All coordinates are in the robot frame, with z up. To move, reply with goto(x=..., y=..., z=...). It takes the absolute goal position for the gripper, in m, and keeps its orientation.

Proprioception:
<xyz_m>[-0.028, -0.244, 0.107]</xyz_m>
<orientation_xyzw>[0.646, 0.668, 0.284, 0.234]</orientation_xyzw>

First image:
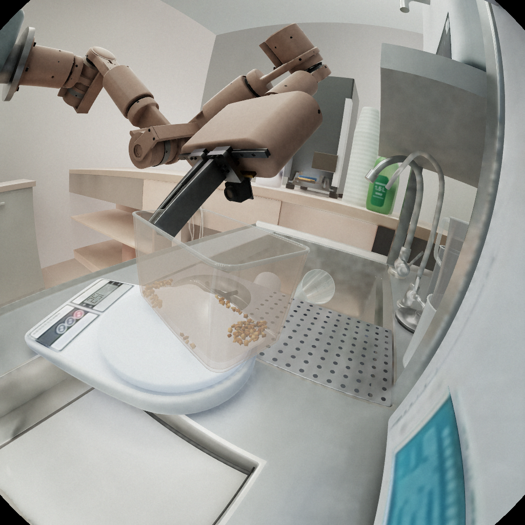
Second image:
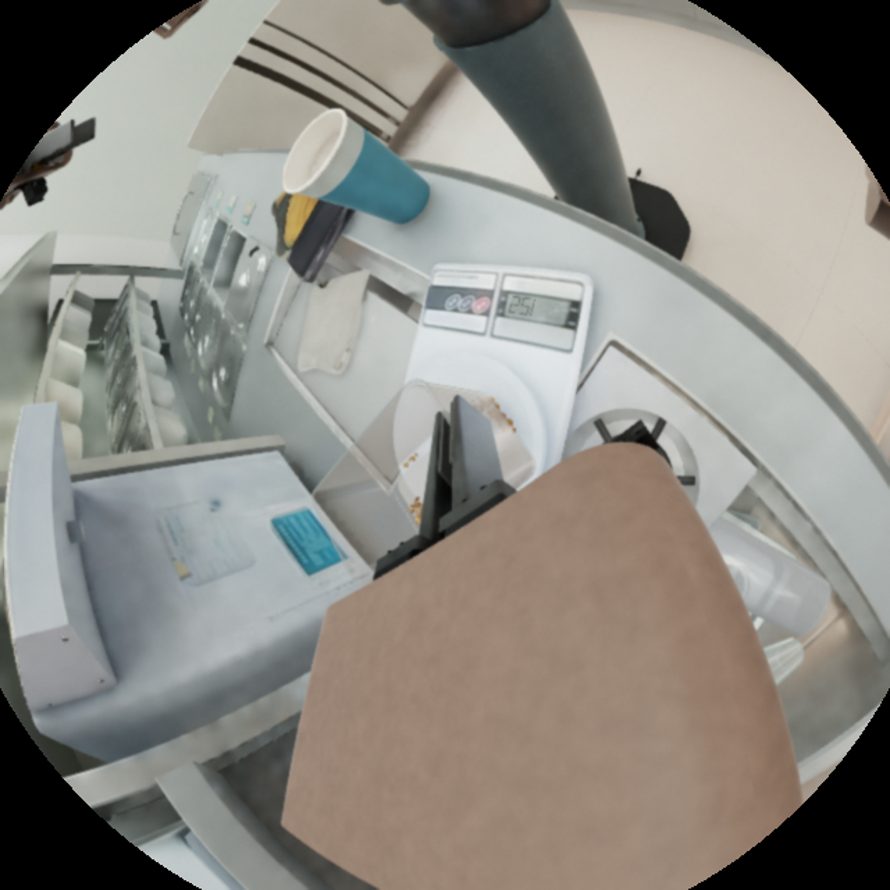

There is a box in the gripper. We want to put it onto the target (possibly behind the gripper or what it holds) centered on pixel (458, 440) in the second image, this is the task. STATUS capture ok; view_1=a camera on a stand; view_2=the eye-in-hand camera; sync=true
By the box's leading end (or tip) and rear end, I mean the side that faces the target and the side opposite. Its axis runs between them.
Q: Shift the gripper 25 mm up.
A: goto(x=-0.028, y=-0.244, z=0.132)
